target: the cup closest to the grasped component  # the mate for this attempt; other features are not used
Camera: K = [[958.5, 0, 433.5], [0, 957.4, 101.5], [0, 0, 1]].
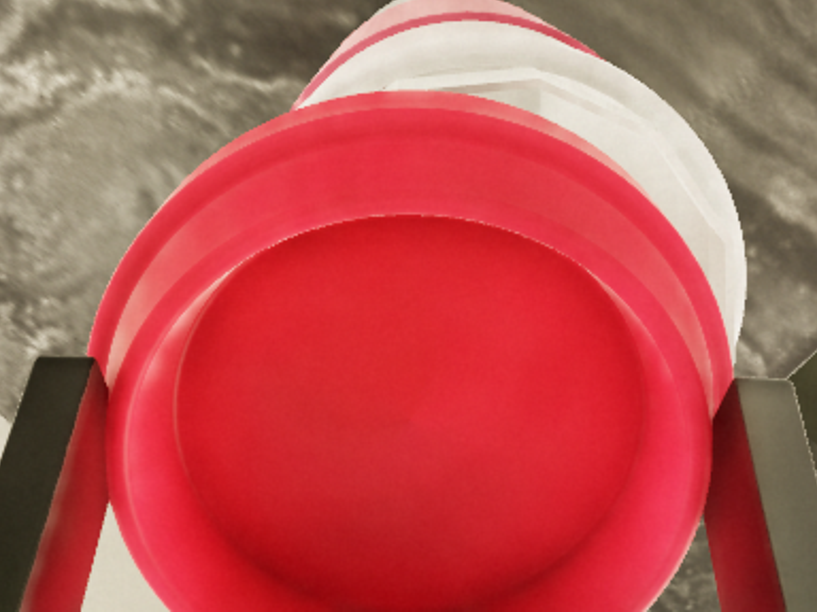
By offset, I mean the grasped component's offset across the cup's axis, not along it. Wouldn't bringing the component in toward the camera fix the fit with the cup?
Yes
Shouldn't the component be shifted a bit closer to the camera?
Yes
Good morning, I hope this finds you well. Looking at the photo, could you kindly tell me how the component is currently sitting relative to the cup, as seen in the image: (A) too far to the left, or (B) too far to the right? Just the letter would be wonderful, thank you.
A
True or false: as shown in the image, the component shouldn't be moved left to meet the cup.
True
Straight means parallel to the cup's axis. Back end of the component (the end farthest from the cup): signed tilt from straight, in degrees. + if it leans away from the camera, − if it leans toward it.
2°
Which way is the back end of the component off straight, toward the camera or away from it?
Away from the camera, by 2°.
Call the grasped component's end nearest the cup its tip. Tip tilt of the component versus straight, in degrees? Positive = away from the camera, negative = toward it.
-2°
